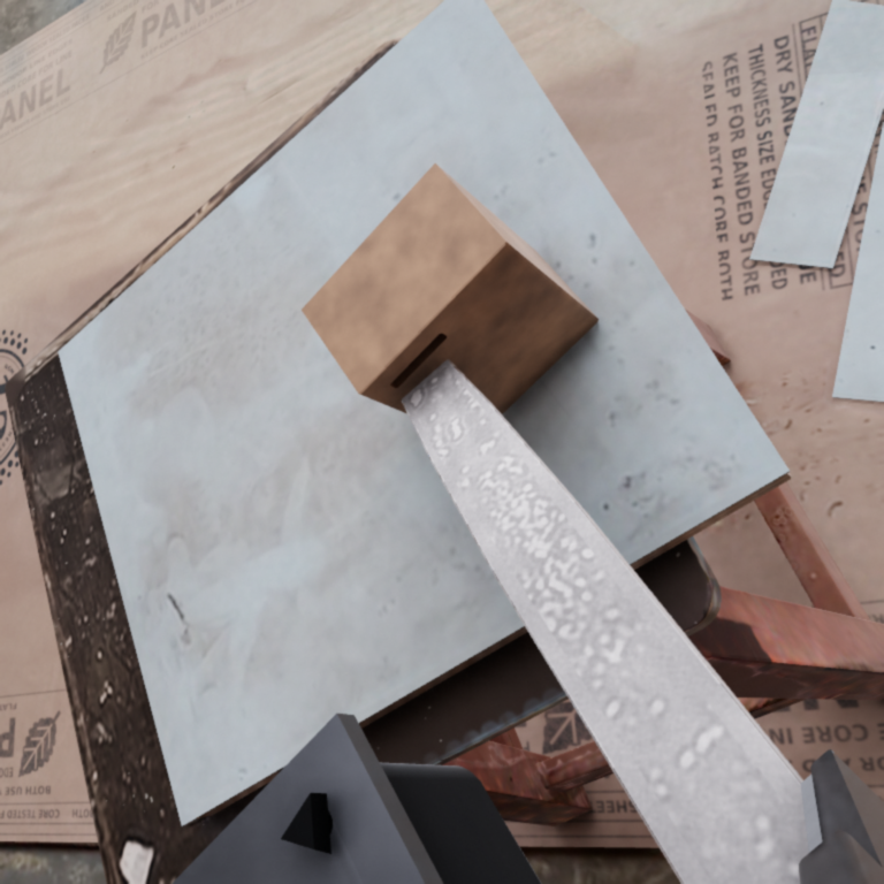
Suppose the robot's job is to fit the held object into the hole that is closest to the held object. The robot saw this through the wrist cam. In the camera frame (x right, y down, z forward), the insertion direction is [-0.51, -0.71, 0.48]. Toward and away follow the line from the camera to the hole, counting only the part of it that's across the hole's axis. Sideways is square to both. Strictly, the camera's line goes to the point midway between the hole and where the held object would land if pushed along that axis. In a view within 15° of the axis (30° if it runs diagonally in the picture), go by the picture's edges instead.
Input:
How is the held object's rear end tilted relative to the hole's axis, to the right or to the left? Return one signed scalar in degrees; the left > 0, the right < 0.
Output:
0.6
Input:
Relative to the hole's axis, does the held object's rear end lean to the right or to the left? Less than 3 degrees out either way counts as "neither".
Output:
neither
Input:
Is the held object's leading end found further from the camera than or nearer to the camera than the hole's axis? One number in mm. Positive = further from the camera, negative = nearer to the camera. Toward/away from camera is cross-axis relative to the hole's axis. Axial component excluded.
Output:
7.2
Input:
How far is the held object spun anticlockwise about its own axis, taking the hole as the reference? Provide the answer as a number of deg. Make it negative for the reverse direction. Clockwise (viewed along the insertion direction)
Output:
-9.4
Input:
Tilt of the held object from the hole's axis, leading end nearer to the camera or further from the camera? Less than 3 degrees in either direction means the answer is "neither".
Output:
Further
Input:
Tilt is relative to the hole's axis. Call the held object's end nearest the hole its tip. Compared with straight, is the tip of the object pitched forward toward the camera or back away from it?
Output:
The tip is pitched back away from the camera.
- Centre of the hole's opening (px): [418, 361]
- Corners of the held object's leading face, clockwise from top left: [399, 400], [448, 358], [453, 364], [405, 406]
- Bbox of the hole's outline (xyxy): [389, 332, 448, 388]
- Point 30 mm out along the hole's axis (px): [471, 431]
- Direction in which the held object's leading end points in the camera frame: [-0.36, -0.54, 0.76]
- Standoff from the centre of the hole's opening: 3.3 mm
